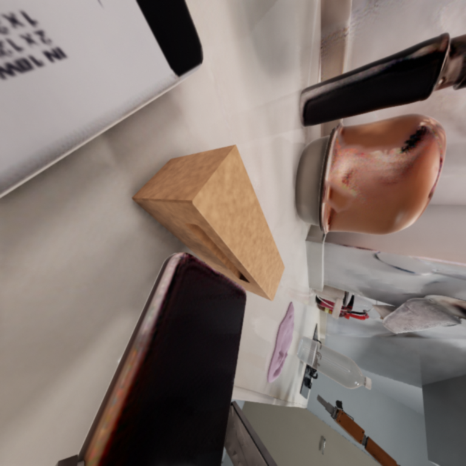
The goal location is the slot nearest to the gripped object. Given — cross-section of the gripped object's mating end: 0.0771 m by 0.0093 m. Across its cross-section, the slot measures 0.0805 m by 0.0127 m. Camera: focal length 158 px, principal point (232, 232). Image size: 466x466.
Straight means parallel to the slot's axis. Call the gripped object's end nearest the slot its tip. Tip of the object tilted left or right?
Left

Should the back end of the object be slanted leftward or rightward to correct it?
It should be slanted leftward.

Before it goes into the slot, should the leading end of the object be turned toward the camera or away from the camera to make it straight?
toward
